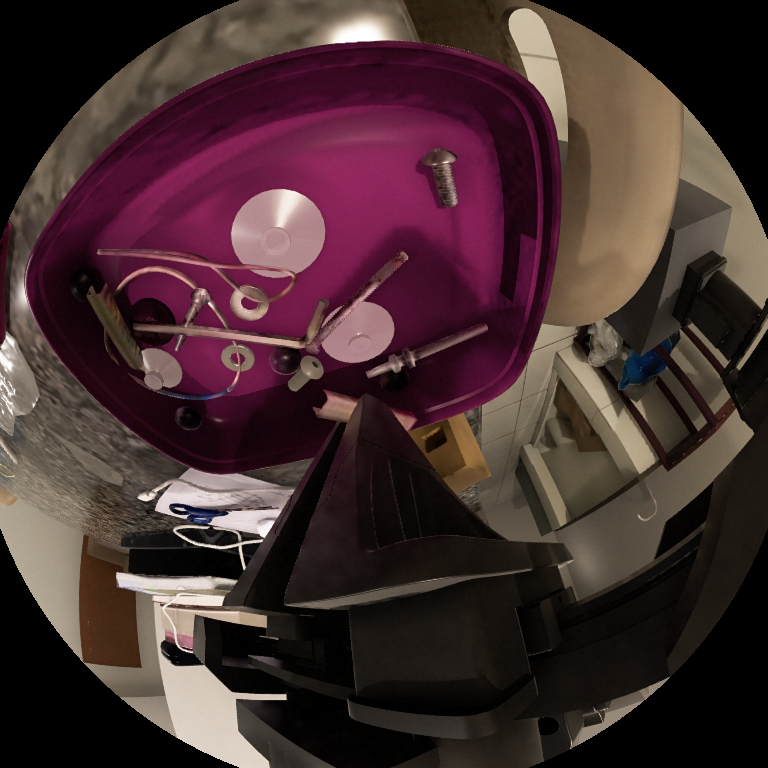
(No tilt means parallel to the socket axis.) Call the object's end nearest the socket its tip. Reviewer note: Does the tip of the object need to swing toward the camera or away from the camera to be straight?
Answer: The tip needs to swing 4° toward the camera.
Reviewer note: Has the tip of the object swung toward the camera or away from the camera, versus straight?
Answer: The tip has swung 4° away from the camera.
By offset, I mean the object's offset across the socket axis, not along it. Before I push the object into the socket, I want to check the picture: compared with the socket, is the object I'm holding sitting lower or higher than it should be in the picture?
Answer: higher
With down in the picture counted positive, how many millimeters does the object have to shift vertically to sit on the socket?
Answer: 1.8 mm
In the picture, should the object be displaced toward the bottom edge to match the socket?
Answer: Yes
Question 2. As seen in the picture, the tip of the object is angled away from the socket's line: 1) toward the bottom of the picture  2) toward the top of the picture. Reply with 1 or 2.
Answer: 2
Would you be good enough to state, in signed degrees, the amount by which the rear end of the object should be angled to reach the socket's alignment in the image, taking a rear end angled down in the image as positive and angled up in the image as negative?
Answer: -9°
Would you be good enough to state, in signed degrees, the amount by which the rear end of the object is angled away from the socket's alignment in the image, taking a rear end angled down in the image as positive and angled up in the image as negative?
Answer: +9°
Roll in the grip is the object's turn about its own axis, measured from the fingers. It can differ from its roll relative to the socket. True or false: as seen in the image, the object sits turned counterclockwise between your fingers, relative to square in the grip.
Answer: True
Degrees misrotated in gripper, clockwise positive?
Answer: -14°
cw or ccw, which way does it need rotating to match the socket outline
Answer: cw
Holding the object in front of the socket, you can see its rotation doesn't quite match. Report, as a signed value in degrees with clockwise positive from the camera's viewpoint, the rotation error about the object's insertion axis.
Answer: -16 degrees
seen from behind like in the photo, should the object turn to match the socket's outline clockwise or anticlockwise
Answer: clockwise
